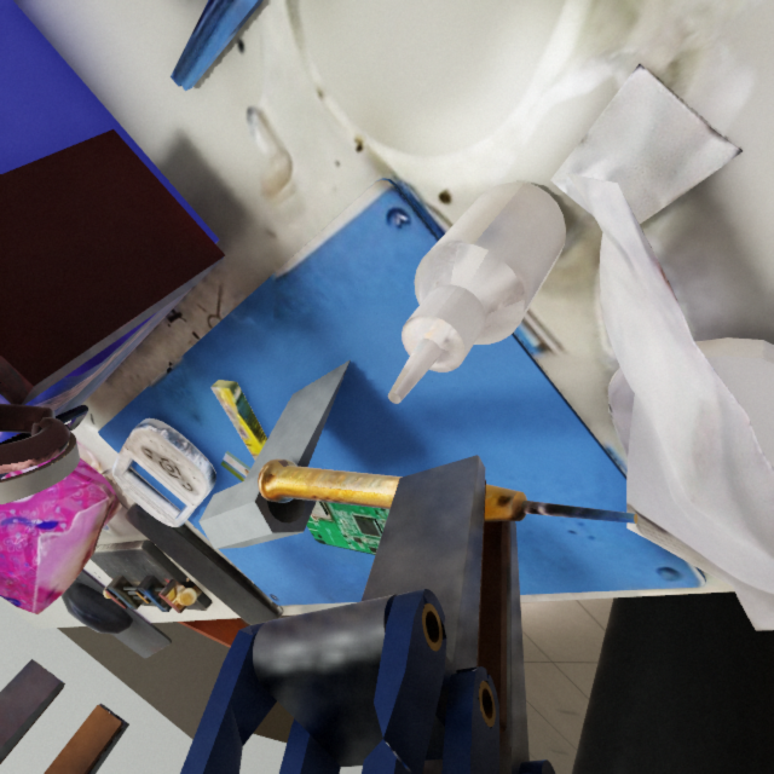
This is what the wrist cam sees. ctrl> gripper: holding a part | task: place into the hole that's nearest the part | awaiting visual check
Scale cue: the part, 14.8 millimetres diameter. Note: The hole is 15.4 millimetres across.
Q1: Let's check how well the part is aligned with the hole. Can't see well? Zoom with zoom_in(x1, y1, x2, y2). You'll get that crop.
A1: zoom_in(160, 350, 370, 560)
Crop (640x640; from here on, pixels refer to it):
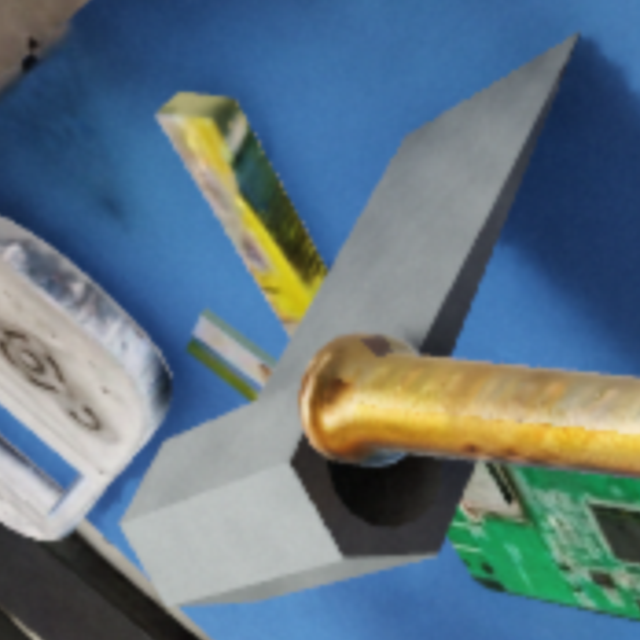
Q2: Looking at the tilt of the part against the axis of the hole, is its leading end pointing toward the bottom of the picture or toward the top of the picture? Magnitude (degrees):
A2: 16° up
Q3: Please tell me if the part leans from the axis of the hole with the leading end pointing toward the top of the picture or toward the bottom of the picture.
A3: up
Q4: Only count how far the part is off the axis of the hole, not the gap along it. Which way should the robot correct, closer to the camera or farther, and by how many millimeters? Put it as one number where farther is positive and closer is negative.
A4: +4.4 mm
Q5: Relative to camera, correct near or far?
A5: Far
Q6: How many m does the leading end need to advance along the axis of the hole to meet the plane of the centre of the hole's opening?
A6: 0.0039 m
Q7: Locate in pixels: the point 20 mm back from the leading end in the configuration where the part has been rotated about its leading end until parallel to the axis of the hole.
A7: [435, 361]
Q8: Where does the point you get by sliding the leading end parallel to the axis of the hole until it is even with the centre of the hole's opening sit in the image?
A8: [331, 403]
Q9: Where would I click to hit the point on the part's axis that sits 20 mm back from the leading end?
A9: [452, 408]
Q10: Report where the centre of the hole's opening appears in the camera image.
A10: [386, 461]
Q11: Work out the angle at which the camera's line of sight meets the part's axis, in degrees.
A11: 34
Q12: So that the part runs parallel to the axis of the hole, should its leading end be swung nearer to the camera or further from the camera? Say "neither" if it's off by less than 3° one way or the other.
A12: neither
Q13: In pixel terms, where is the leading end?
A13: [347, 397]
